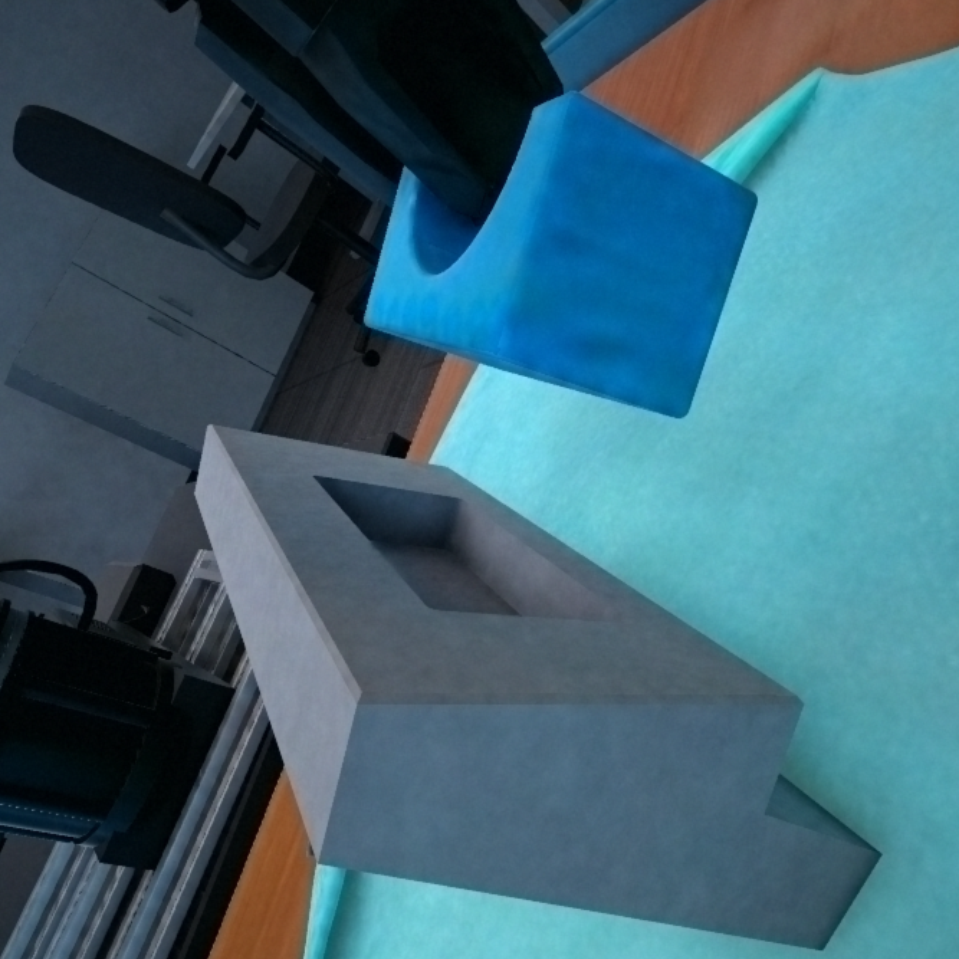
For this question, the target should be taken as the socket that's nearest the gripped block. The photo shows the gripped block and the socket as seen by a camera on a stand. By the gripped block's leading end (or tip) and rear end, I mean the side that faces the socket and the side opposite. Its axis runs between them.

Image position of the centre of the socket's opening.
(450, 538)

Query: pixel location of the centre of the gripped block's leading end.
(499, 365)

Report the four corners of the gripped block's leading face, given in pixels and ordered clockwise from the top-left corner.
(360, 324), (494, 357), (689, 422), (501, 370)

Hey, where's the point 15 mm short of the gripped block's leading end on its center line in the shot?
(528, 269)

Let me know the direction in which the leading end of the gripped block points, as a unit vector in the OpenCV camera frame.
[-0.30, 0.94, 0.14]

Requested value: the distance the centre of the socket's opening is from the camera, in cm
12.1 cm

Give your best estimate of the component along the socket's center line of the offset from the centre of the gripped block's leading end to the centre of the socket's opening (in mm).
28.5

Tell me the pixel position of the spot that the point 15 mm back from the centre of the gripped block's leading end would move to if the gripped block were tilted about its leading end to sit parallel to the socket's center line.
(524, 267)

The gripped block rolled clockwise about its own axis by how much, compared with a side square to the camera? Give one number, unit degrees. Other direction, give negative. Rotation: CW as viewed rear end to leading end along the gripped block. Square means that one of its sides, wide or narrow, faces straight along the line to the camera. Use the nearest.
-25.0

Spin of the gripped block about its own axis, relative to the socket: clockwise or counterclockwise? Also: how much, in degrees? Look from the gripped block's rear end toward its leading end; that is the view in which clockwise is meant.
1.9° clockwise

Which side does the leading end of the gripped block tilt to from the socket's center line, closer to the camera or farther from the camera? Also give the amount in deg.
2.0° closer

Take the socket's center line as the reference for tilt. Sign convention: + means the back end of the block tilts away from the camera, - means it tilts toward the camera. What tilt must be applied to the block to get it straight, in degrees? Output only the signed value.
-2.0

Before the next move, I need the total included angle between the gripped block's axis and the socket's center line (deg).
3.0
